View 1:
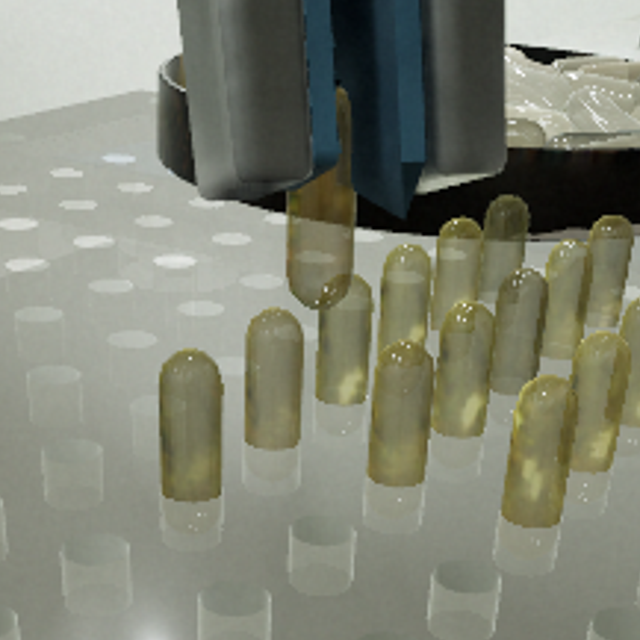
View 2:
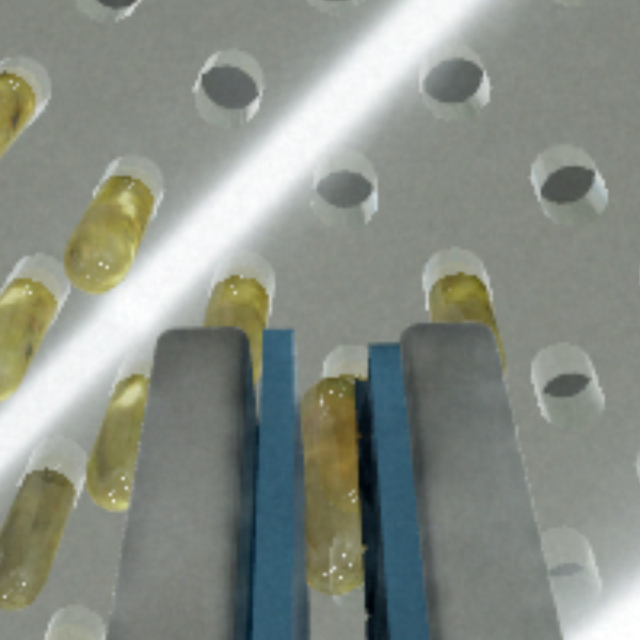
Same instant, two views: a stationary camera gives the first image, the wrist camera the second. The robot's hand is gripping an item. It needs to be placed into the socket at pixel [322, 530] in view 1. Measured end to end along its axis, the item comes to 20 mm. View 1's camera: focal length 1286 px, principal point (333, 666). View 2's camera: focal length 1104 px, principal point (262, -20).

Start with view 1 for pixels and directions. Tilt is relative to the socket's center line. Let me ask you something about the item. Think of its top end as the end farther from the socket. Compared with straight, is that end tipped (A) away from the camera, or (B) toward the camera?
A

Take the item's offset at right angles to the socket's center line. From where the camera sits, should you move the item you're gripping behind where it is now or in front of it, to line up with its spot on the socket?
In front

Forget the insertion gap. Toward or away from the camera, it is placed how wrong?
Too far away from the camera

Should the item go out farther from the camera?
No

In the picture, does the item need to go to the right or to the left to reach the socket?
It needs to go to the right.
